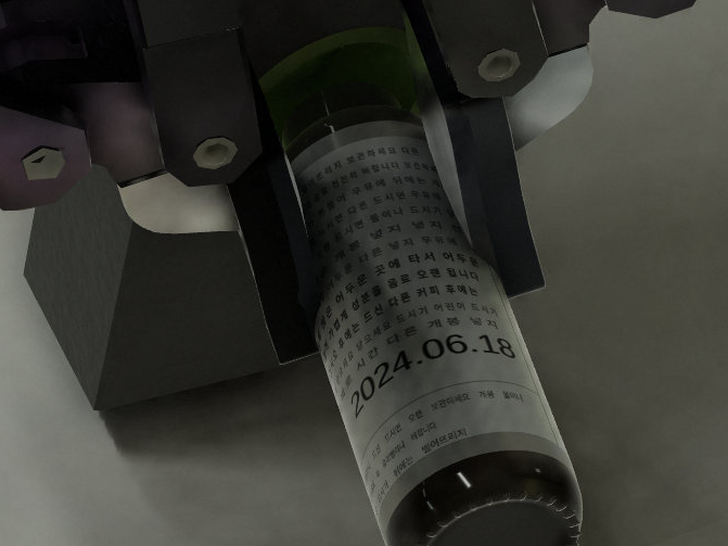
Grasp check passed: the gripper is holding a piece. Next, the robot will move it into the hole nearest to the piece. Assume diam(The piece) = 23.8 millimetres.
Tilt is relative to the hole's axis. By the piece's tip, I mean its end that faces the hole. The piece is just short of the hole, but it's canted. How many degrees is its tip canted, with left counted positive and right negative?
-8°

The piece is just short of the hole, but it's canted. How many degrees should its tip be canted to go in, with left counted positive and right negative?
+8°

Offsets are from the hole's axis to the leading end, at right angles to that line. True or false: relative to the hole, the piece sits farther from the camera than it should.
False

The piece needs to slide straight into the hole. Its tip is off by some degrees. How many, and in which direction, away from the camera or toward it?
8 degrees, away from the camera.

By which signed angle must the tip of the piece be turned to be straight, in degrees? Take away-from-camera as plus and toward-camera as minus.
-8°
